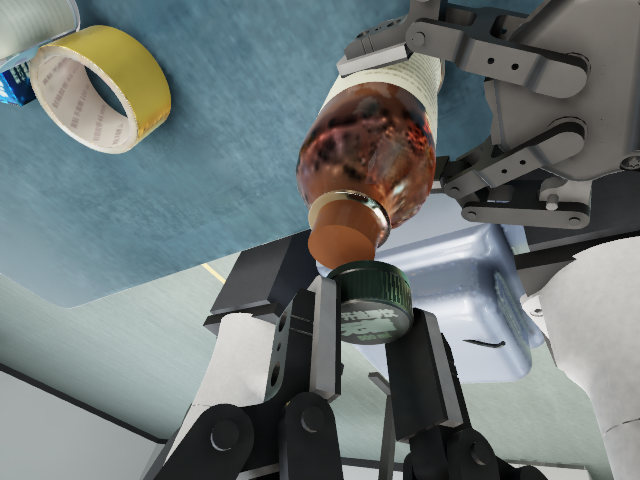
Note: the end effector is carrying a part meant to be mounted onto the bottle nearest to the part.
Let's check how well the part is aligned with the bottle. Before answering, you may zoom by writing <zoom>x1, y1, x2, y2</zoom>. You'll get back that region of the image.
<zoom>310, 180, 490, 360</zoom>
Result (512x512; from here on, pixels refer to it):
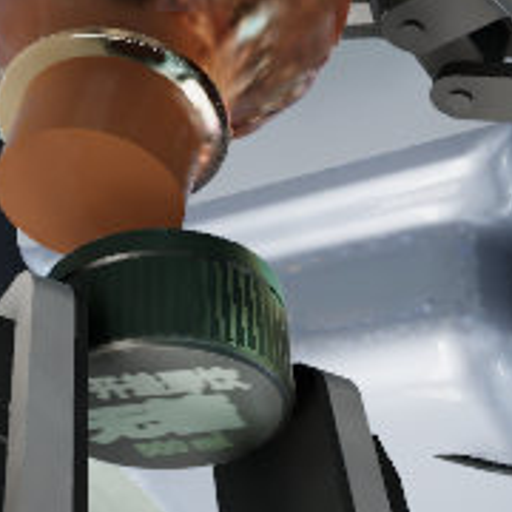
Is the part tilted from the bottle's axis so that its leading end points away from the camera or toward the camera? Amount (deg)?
0°
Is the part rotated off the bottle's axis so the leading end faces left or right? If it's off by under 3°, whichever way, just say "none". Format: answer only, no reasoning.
left
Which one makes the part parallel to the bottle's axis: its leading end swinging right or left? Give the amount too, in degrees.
10° right
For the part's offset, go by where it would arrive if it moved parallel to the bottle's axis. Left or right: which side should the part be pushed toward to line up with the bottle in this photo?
left
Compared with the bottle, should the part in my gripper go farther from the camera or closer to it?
It should go closer to the camera.
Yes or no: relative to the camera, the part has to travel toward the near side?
Yes
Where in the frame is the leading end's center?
[159, 303]
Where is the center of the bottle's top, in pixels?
[87, 200]
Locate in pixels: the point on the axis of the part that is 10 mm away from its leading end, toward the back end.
[161, 371]
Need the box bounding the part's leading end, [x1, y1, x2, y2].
[38, 226, 283, 367]
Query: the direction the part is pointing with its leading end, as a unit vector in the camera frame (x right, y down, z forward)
[0.06, -0.73, 0.68]
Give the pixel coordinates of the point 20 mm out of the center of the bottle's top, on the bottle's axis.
[54, 326]
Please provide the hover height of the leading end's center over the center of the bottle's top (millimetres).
8.3
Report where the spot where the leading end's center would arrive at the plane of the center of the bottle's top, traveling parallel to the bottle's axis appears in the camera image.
[168, 253]
